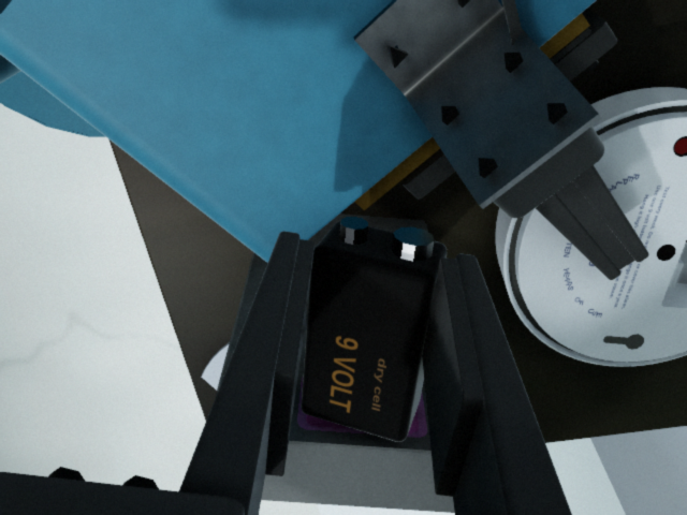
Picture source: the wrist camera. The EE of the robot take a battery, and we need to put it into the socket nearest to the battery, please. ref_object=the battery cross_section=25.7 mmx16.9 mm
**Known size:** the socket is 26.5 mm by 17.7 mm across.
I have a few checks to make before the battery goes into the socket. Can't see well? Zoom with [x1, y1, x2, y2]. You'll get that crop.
[160, 135, 540, 515]
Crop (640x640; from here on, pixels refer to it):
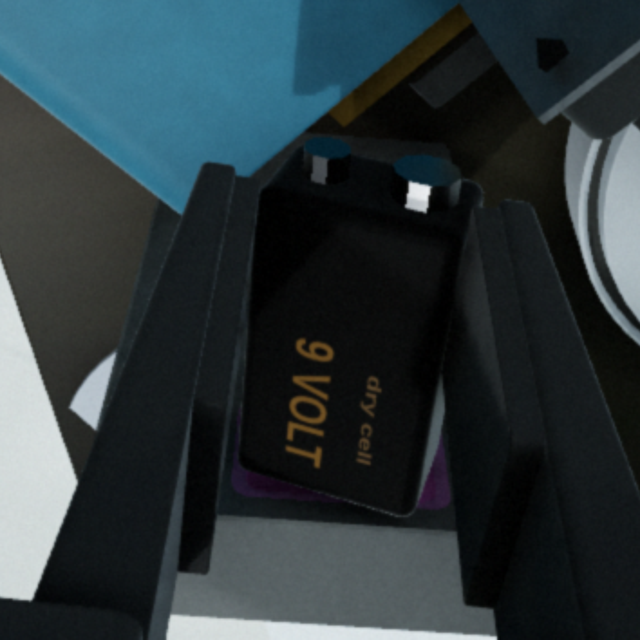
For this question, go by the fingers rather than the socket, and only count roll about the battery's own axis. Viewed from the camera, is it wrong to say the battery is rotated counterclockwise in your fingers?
Yes
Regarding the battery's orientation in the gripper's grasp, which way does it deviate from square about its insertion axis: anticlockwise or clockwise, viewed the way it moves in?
Clockwise
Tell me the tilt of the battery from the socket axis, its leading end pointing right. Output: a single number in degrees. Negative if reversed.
0
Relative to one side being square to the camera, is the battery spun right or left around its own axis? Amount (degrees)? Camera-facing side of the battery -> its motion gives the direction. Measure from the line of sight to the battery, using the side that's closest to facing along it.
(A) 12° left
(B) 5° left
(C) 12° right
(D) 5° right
A
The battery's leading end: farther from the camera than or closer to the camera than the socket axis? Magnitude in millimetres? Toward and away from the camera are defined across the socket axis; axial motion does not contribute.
closer, 2 mm
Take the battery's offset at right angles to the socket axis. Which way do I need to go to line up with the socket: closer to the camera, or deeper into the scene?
Deeper into the scene.
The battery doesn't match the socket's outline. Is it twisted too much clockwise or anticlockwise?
clockwise
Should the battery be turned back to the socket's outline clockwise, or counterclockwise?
counterclockwise
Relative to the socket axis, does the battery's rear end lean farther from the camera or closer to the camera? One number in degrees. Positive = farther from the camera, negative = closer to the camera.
0
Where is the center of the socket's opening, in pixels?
(340, 452)
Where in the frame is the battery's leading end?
(338, 460)
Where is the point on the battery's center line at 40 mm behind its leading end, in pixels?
(370, 216)
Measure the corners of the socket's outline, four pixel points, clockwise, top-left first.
(251, 406), (427, 419), (437, 502), (244, 489)
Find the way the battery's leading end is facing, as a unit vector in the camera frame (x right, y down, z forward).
[-0.09, 0.87, 0.48]
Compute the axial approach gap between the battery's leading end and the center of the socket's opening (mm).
1 mm
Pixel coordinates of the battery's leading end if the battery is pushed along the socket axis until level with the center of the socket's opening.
(337, 463)
